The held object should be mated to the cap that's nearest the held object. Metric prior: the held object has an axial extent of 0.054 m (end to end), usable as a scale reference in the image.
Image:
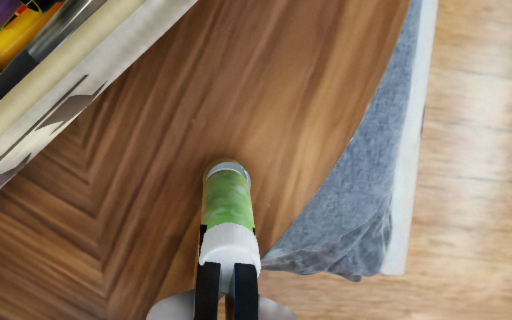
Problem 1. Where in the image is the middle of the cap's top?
[226, 182]
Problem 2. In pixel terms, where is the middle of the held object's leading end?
[226, 185]
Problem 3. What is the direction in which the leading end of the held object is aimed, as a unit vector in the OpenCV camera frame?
[-0.06, -0.42, 0.90]
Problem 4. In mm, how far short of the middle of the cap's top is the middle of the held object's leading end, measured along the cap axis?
Unclear when looking along the axis: about 0 to 11 mm. A look from the side would help.
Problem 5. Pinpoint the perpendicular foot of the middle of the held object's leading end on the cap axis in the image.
[227, 183]
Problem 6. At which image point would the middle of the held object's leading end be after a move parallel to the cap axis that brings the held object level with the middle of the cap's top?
[225, 183]
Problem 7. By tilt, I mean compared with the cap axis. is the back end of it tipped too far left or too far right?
left
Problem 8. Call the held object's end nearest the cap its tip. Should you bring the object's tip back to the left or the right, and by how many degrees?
The left, 6°
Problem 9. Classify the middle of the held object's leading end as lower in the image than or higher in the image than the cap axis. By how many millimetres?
Lower, 0.5 mm
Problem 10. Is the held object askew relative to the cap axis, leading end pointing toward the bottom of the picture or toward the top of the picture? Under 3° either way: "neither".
Up
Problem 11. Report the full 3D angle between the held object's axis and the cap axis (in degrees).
18°
